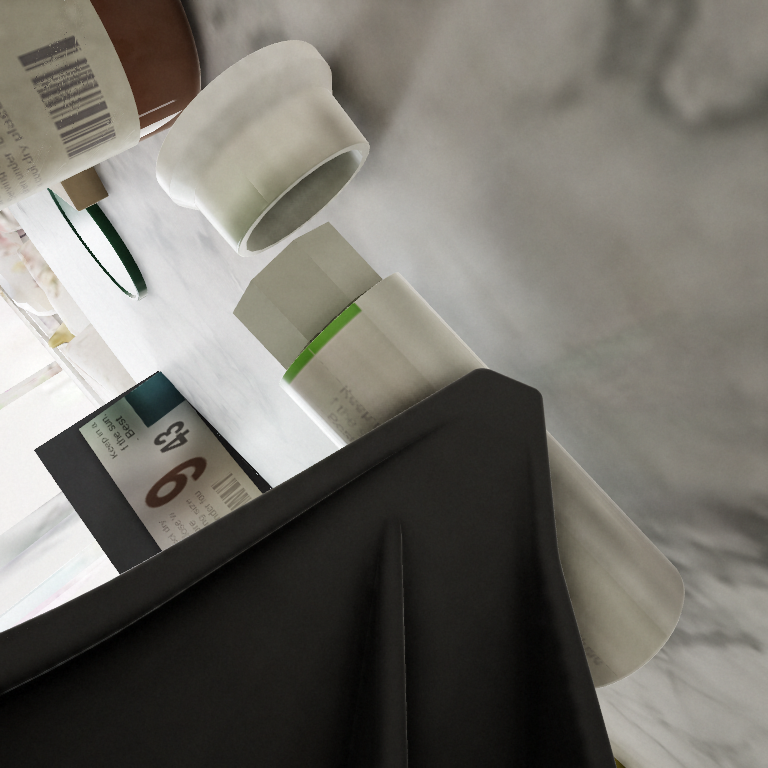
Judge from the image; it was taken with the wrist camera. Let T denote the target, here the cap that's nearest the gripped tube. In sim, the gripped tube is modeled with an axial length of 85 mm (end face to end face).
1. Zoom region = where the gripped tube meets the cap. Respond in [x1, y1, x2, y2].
[30, 100, 450, 520]
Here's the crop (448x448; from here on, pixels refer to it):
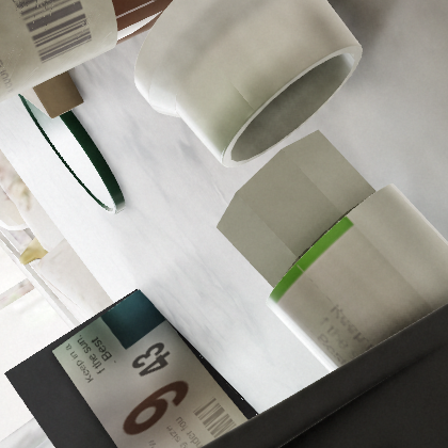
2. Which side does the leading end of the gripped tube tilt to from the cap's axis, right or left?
Left
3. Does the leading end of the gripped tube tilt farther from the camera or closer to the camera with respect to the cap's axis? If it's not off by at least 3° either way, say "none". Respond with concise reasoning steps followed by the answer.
Leading end at (272, 183)
30 mm back along its center line: (396, 315)
If it were straight, that would be at (387, 322)
The difference has a component of 2.1 px closer to the camera
At about 0.81 px/mm, that's 2.1 / 0.81 = 2.6 mm
Its tail end leans asin(2.6 / 30) = 5° that way, so its leading end points farther from the camera
So: Farther
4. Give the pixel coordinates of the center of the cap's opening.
(293, 109)
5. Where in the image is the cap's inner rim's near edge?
(283, 89)
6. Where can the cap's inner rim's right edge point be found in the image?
(355, 57)
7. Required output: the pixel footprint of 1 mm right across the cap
6.3
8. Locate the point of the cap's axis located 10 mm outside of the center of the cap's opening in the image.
(333, 159)
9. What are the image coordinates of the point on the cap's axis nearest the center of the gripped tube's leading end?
(319, 141)
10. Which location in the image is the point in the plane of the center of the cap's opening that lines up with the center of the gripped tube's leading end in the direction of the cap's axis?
(246, 152)
